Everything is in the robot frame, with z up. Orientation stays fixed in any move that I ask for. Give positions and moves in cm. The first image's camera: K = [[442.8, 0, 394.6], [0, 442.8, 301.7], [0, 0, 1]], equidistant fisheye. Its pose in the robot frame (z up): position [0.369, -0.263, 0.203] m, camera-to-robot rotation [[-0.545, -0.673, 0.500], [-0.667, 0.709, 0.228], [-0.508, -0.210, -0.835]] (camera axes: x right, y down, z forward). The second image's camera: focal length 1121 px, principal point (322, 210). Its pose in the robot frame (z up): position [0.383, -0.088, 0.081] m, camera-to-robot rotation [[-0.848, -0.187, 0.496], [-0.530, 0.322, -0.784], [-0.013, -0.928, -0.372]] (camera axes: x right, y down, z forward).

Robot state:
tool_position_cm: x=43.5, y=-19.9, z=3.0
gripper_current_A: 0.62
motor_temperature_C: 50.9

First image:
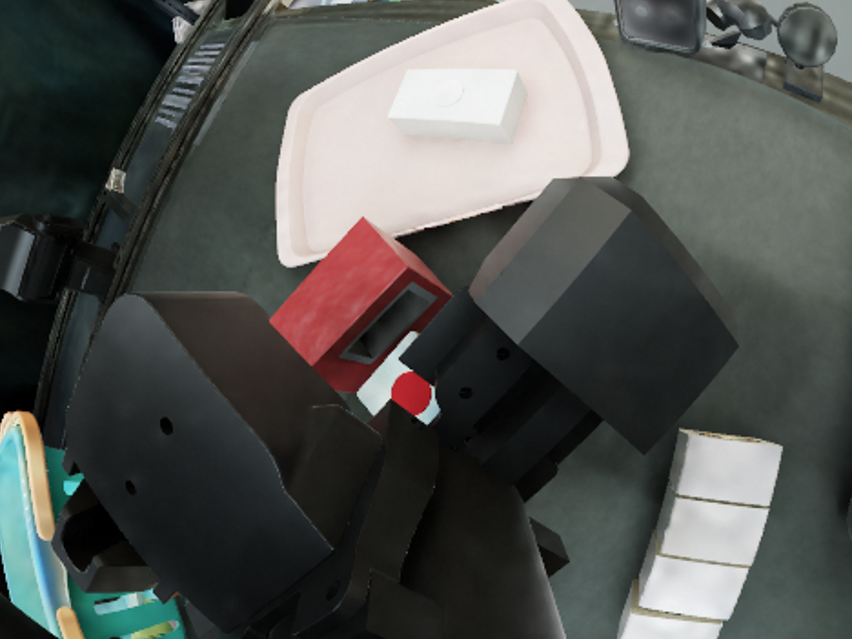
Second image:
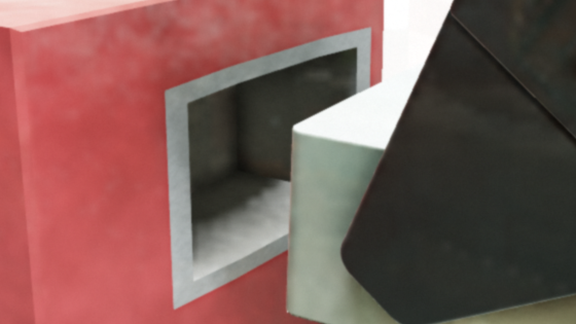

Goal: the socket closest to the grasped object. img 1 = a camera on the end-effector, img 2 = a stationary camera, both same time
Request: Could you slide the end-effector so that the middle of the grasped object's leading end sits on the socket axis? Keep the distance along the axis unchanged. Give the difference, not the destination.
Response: x=0.0, y=-0.8, z=-0.3
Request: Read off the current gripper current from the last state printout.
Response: 0.62 A
